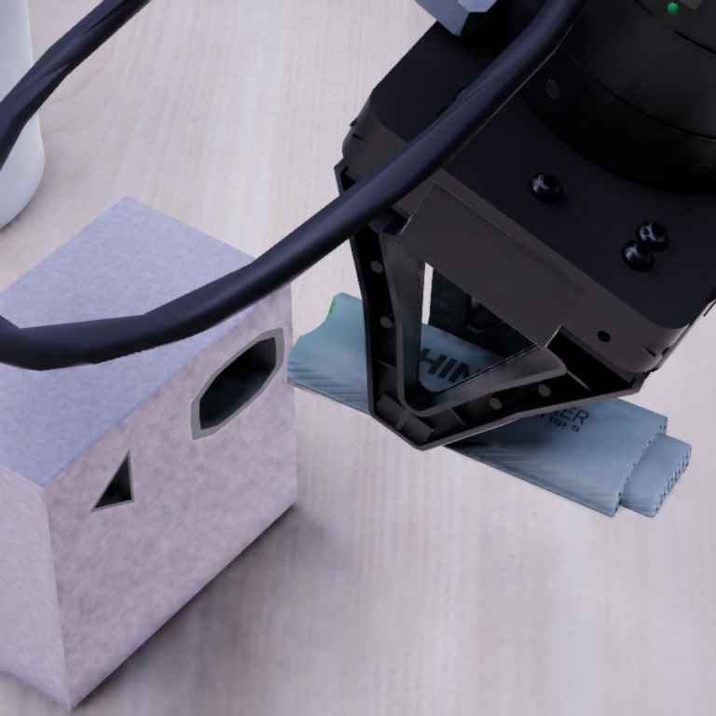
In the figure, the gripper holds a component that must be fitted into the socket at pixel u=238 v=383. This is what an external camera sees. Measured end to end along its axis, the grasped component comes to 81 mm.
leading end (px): (315, 337)
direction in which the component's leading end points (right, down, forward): [-0.88, -0.35, 0.33]
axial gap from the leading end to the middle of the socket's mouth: 12.4 mm
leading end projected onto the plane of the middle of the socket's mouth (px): (268, 314)
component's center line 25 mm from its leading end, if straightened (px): (413, 386)
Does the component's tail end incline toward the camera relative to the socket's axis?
no
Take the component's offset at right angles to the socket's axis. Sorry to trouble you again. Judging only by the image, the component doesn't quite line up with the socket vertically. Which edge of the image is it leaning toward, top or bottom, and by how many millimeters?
Top, 15.8 mm
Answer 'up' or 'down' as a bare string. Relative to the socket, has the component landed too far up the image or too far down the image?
up
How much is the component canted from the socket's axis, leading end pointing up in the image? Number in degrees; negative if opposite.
-4
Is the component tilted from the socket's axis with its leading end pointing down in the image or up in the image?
down
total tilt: 9 degrees
